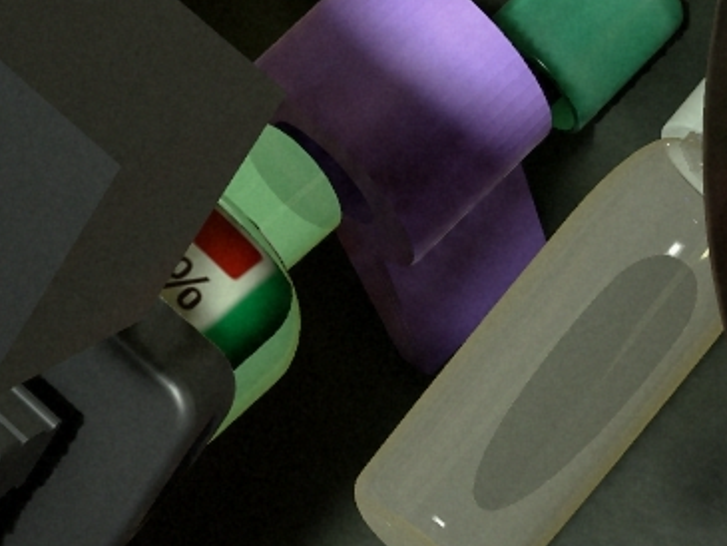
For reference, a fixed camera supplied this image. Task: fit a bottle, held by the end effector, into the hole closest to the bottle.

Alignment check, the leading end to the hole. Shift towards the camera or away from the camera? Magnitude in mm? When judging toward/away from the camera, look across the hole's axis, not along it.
3.3 mm away
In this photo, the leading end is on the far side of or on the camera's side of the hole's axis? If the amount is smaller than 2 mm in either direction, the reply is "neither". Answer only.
camera's side
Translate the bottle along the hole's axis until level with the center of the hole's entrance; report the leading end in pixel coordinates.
[313, 154]
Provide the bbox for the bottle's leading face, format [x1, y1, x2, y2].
[243, 121, 341, 228]
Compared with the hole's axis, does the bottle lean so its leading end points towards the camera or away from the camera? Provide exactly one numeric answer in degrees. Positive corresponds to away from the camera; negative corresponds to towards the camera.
9
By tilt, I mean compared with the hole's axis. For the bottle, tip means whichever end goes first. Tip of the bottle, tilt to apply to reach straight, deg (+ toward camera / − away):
9°
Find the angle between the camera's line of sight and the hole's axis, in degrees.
76
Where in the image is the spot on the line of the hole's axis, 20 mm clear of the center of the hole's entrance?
[223, 268]
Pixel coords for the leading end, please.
[292, 175]
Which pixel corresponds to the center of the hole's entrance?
[323, 173]
